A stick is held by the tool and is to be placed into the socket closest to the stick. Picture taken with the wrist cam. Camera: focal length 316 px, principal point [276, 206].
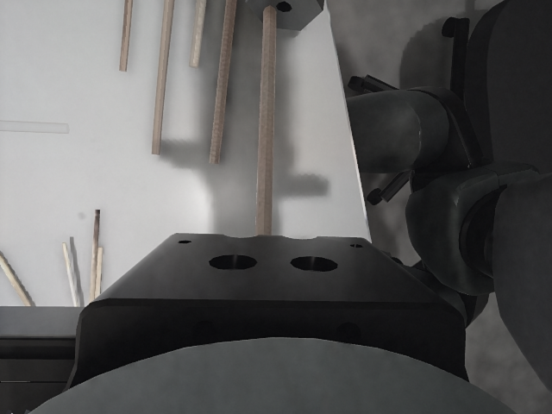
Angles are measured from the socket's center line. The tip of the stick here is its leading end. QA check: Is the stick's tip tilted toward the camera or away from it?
The tip is tilted 13° away from the camera.

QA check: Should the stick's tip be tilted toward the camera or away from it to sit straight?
The tip should be tilted 13° toward the camera.

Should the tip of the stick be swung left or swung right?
It should be swung right.

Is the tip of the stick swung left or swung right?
It's swung left.

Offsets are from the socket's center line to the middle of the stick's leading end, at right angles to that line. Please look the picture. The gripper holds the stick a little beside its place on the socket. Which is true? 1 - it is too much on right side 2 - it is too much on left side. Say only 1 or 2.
2
